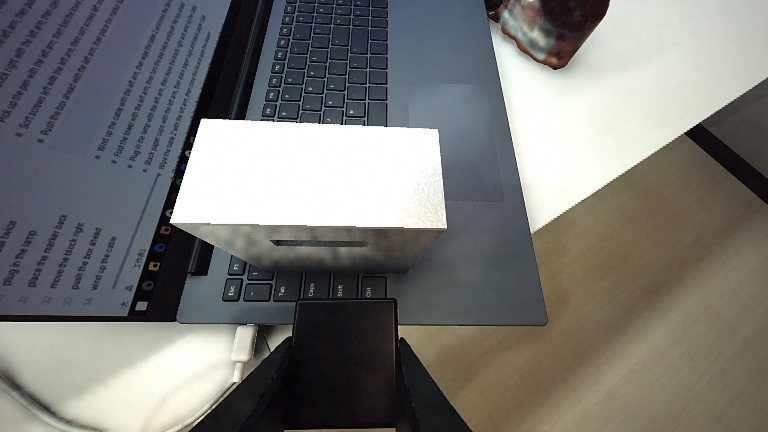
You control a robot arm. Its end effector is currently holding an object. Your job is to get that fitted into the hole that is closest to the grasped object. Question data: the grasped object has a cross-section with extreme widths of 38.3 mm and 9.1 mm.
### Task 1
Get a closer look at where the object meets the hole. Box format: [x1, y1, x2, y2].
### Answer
[220, 132, 520, 432]
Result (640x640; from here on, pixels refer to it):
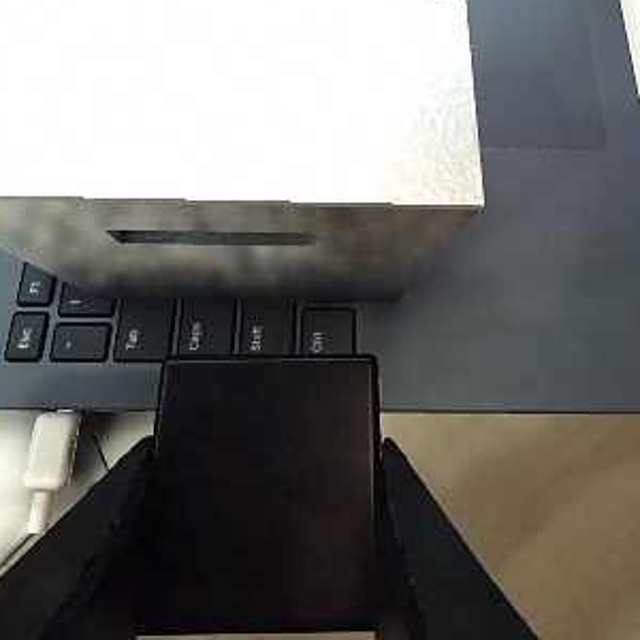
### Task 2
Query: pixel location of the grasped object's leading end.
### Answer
[272, 356]
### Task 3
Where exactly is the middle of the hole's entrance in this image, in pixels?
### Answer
[215, 238]
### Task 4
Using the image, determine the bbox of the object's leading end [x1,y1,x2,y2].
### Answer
[160, 352, 378, 359]
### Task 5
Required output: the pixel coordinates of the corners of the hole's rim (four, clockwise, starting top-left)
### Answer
[103, 229], [317, 233], [316, 246], [119, 243]
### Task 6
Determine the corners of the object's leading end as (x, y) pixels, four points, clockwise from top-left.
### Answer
[160, 353], [378, 352], [375, 358], [173, 359]
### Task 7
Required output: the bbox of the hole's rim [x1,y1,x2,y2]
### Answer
[103, 229, 317, 246]
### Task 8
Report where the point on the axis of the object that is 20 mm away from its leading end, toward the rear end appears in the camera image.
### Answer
[266, 480]
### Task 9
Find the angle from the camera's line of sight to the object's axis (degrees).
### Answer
83
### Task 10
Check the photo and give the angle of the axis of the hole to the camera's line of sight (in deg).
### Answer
75
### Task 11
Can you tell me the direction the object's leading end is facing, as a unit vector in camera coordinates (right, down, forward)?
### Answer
[-0.01, -0.91, 0.41]
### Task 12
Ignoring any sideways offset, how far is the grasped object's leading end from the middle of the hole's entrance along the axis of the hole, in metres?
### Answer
0.022 m
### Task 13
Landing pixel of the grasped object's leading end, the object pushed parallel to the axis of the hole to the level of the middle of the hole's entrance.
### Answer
[277, 240]
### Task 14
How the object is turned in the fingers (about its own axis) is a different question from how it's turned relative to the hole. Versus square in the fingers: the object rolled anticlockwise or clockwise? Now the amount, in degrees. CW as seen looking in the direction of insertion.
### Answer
1° anticlockwise
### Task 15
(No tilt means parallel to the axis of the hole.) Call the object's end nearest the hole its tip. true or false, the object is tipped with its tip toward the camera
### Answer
false
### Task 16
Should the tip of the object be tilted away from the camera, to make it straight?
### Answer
No
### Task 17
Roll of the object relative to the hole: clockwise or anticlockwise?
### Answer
anticlockwise
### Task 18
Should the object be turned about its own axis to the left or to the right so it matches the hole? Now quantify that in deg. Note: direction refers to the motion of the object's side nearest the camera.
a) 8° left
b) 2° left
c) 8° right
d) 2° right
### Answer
d
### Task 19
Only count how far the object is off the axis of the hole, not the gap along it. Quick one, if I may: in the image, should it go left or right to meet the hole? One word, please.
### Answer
left
